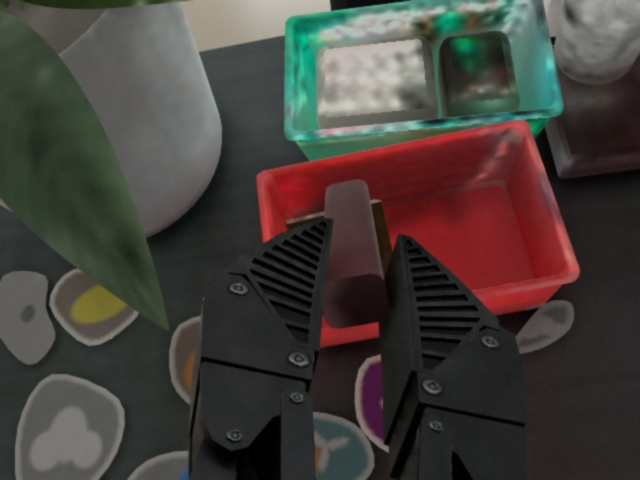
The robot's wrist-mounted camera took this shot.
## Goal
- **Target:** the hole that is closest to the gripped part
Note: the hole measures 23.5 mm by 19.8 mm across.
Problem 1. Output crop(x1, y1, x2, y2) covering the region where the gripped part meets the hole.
crop(210, 90, 460, 340)
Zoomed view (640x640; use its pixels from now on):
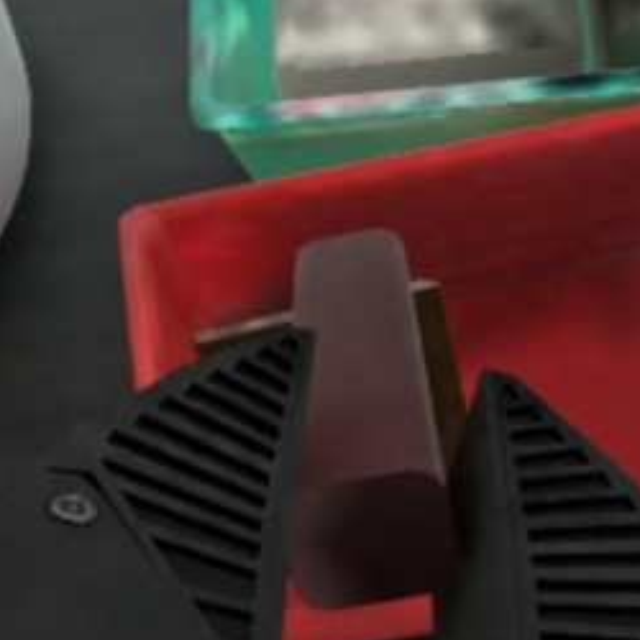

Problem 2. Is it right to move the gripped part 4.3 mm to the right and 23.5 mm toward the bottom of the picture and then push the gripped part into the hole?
No. Swing the gripped part's tail end 7.4° to the right and 14.1° toward the top of the picture, pivoting on its leading end. Then make that move, and push it straight in.

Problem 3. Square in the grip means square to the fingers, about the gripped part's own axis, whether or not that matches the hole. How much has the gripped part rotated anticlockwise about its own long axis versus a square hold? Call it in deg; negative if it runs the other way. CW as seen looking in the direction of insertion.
24.1

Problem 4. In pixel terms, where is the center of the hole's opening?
(371, 401)

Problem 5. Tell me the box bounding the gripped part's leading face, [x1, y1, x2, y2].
[296, 227, 410, 323]

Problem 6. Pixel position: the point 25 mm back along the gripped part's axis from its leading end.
(356, 317)

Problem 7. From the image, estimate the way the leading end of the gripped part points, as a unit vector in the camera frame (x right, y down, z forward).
[0.03, -0.34, 0.94]

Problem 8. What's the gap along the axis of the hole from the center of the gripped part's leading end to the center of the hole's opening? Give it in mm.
Unclear from nearly end-on: about 0 to 13 mm. A look from the side would settle it.

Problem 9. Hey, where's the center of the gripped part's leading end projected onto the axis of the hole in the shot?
(376, 404)

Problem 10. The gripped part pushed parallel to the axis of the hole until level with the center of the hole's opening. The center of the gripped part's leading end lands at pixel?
(349, 275)

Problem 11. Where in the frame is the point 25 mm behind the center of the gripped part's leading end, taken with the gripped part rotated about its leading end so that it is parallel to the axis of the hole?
(376, 281)
